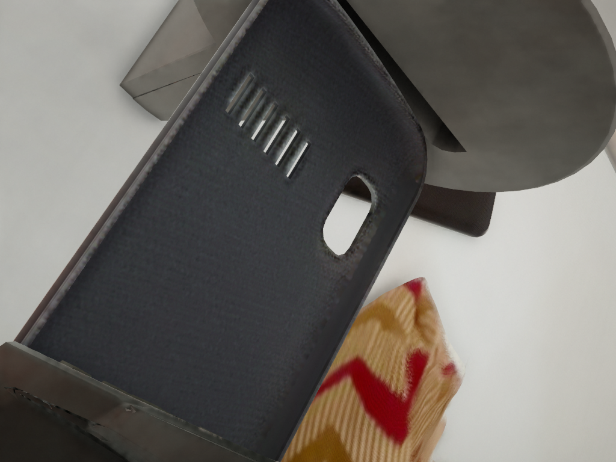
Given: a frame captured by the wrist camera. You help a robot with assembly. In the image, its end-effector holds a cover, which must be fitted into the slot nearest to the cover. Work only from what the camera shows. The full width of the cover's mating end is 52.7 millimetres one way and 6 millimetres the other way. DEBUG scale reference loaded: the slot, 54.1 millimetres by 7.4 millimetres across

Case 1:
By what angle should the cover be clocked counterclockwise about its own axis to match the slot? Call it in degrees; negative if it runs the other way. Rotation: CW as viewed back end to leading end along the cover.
5
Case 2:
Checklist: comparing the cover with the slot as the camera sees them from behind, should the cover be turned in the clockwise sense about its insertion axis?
No
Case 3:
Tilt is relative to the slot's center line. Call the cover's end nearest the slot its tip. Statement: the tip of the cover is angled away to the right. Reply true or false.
true
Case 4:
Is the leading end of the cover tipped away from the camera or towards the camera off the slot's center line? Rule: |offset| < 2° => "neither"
neither
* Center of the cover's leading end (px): (371, 63)
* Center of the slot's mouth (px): (380, 64)
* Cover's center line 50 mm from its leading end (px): (233, 290)
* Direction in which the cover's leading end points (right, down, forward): [0.48, -0.82, 0.32]
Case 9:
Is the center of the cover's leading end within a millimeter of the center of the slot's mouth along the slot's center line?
Yes
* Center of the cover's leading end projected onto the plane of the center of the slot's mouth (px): (372, 60)
